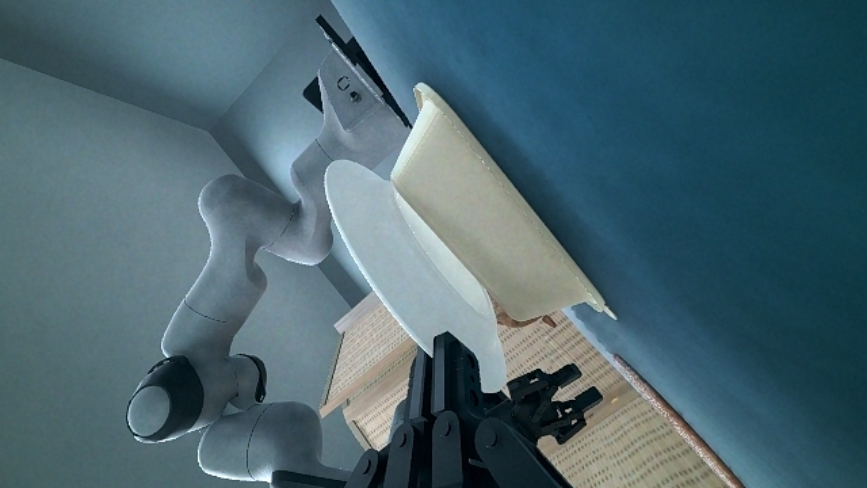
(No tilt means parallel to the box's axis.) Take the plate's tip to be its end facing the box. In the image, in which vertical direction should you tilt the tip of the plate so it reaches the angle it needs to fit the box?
Up

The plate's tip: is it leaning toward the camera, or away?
toward

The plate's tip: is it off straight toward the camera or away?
Toward, by 2.8°.

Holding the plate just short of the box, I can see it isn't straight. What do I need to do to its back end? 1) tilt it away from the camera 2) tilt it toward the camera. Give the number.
2
